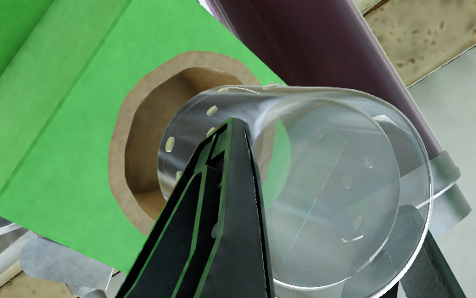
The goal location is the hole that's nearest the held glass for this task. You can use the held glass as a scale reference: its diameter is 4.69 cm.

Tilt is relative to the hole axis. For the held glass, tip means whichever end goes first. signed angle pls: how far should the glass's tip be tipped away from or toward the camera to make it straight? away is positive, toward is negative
-14°

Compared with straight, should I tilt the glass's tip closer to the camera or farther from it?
Closer to the camera.

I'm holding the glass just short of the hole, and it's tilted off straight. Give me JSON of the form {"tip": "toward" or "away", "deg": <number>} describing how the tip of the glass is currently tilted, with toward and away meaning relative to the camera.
{"tip": "away", "deg": 14}
